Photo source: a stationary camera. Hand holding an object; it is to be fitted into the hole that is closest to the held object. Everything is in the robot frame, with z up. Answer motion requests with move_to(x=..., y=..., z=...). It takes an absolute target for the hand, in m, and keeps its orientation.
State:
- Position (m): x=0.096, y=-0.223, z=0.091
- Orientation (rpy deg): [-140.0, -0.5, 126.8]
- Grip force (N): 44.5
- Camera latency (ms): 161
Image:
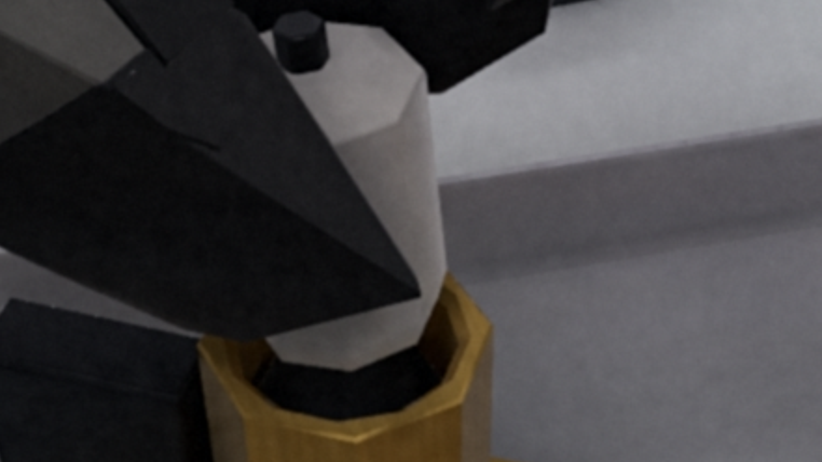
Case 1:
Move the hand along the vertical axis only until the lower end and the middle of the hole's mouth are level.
move_to(x=0.096, y=-0.223, z=0.088)
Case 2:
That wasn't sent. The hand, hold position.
move_to(x=0.096, y=-0.223, z=0.091)
